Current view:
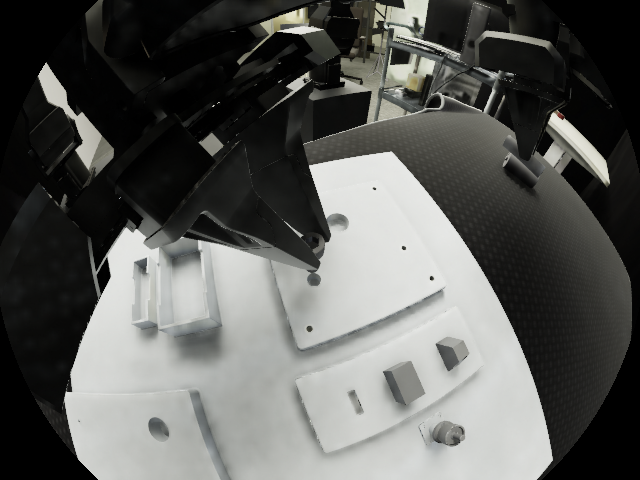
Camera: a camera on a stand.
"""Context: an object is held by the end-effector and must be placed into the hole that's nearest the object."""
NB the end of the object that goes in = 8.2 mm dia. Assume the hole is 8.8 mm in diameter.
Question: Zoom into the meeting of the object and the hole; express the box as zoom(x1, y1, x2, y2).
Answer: zoom(260, 220, 360, 320)
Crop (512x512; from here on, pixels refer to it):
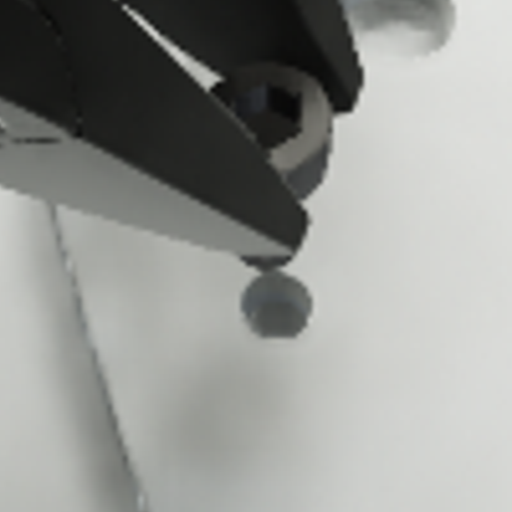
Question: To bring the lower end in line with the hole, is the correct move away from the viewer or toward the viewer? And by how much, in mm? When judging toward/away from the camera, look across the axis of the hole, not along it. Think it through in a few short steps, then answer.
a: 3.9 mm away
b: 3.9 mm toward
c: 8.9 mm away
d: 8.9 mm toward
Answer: Lower end at (266, 239), hole at (276, 305)
Gap along the axis ≈ 11.0 mm
Pushed straight in, it lands at (267, 277)
Its miss has a component of 28.1 px away from the viewer
Scale that way ≈ 7.29 px/mm
Offset = 28.1 / 7.29 = 3.9 mm
Answer: b
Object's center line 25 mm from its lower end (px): (266, 132)
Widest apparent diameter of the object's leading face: 71 px
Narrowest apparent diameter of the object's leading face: 63 px
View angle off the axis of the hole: 23 deg
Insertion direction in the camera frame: [-0.02, 0.54, 0.84]
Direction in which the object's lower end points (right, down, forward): [-0.03, 0.53, 0.85]
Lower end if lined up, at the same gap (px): (276, 269)
